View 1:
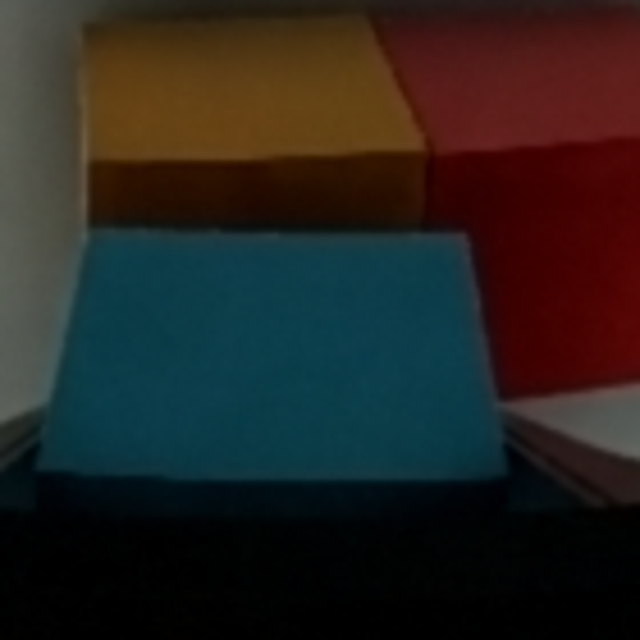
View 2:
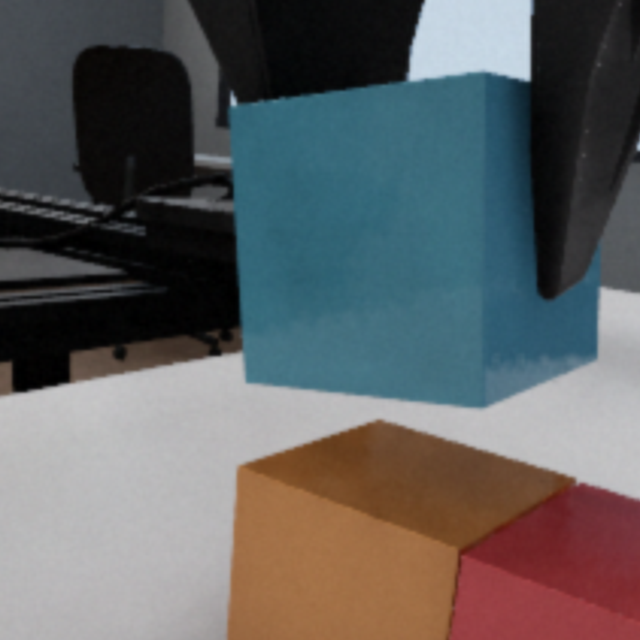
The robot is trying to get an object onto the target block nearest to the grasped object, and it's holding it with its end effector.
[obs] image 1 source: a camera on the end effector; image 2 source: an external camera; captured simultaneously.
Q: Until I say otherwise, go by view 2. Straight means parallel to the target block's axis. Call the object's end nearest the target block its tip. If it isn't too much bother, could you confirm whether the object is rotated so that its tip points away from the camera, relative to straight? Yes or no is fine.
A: No
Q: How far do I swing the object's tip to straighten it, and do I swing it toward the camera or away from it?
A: 3°, away from the camera
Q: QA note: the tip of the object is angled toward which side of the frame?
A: Right
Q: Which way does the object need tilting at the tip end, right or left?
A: Left
